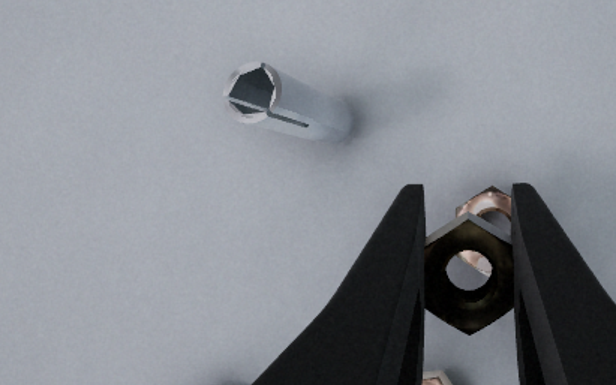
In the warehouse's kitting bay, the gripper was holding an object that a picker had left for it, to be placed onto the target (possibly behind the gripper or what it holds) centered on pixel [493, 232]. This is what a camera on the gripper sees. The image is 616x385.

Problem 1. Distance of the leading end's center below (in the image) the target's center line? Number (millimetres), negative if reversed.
3.6
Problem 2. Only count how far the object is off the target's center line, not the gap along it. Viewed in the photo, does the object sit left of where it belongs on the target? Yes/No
Yes
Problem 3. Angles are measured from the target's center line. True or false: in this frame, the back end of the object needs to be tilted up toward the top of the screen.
True
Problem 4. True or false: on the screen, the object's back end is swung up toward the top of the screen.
False
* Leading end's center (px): (468, 264)
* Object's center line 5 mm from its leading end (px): (469, 273)
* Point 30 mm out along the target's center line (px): (481, 241)
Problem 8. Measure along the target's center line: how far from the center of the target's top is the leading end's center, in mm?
Unclear when looking along the axis: probably 19 to 35 mm. A side view would help.
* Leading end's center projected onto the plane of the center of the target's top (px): (482, 251)
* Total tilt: 12.3°
